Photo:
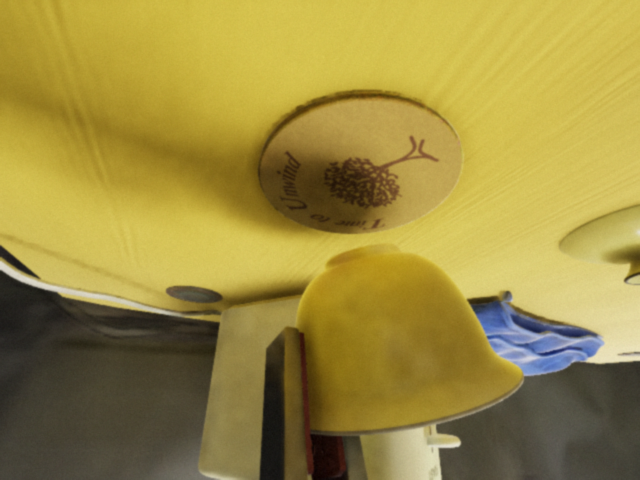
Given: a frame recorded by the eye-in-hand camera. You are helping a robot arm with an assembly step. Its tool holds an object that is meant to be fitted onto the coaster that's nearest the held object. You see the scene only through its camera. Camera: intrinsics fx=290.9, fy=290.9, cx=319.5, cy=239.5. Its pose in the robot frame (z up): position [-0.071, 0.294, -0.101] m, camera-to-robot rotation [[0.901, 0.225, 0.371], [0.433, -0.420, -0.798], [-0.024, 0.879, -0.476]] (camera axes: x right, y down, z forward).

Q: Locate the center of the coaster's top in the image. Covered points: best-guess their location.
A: [357, 186]

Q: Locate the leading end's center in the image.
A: [360, 255]

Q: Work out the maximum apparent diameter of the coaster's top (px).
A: 207 px

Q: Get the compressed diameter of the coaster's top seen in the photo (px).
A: 136 px

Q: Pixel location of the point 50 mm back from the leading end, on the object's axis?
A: [391, 372]

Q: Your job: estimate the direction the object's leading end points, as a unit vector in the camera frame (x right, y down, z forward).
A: [-0.21, -0.94, 0.27]

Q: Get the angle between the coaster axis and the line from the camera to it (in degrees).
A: 51°

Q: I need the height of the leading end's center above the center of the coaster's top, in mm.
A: 36.1 mm

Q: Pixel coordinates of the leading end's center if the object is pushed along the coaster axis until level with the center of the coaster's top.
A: [357, 191]

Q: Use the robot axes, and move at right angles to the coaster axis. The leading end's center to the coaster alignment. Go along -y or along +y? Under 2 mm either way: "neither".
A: +y

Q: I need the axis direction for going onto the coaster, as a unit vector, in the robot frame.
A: [0.00, 0.00, -1.00]

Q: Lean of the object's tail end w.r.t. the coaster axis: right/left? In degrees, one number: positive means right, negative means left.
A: 11

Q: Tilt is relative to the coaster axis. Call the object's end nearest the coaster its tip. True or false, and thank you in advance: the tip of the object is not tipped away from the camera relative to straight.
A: True

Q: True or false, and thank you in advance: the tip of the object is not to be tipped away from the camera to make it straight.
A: False

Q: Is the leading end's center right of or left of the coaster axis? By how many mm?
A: Right, 0.3 mm

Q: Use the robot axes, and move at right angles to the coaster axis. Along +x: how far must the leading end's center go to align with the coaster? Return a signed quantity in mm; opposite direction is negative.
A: -2.4

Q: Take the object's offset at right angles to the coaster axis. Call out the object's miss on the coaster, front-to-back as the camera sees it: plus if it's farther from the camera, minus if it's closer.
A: +3.9 mm

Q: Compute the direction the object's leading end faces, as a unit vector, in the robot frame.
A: [-0.30, 0.09, -0.95]
